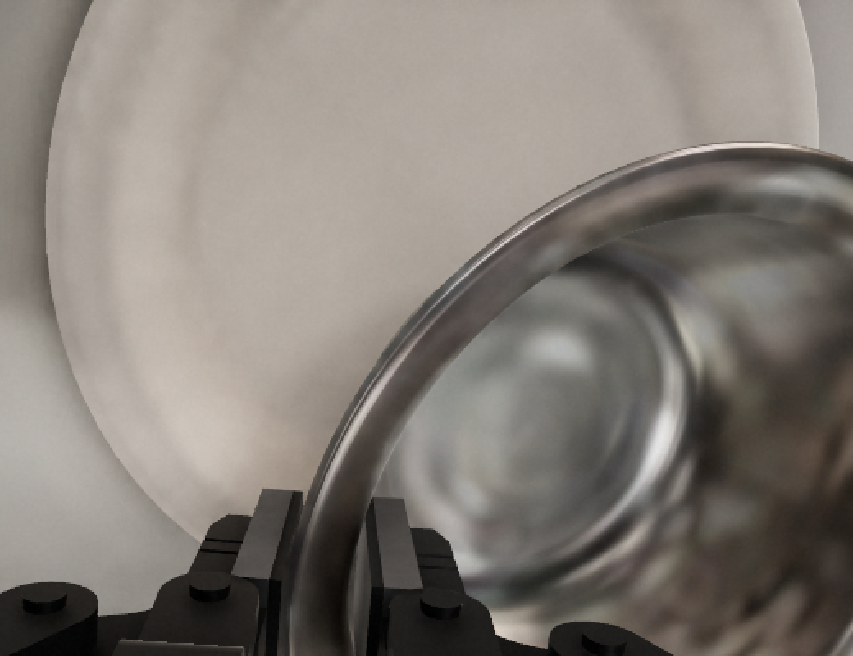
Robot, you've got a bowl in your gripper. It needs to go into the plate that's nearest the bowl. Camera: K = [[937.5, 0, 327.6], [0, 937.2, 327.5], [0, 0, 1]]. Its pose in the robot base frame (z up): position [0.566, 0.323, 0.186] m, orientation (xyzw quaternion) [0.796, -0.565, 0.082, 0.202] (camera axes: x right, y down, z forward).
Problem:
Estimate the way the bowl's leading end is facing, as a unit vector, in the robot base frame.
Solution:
[0.12, 0.02, -0.99]
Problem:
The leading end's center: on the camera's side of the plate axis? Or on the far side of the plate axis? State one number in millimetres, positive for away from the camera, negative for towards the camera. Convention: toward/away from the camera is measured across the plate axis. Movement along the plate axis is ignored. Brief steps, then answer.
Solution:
Leading end at (527, 428), plate at (496, 219)
Gap along the axis ≈ 10.7 mm
Pushed straight in, it lands at (500, 412)
Its miss has a component of 81.5 px away from the camera
Scale that way ≈ 3.88 px/mm
Offset = 81.5 / 3.88 = 21.0 mm
Answer: +21.0
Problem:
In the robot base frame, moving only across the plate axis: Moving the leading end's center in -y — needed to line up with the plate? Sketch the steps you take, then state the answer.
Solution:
Move down in the image ≈ -38.0 mm, along [-1.00, 0.04, 0.00]
Move away from the camera ≈ -21.0 mm, along [-0.04, -1.00, 0.00]
y: -38.0 × 0.04 + -21.0 × -1.0 = 19.5 mm
Answer: no
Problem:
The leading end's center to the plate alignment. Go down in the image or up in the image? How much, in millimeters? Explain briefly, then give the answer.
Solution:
Leading end at (527, 428), plate at (496, 219)
Gap along the axis ≈ 10.7 mm
Pushed straight in, it lands at (500, 412)
Its miss has a component of 176.1 px down in the image
Scale that way ≈ 4.64 px/mm
Offset = 176.1 / 4.64 = 38.0 mm
Answer: up, 38.0 mm
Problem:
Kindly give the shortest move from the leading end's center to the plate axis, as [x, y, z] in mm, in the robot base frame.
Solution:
[38.9, 19.3, 0.0]
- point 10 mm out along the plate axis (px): (522, 225)
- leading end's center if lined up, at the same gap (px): (524, 225)
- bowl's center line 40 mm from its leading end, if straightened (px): (654, 503)
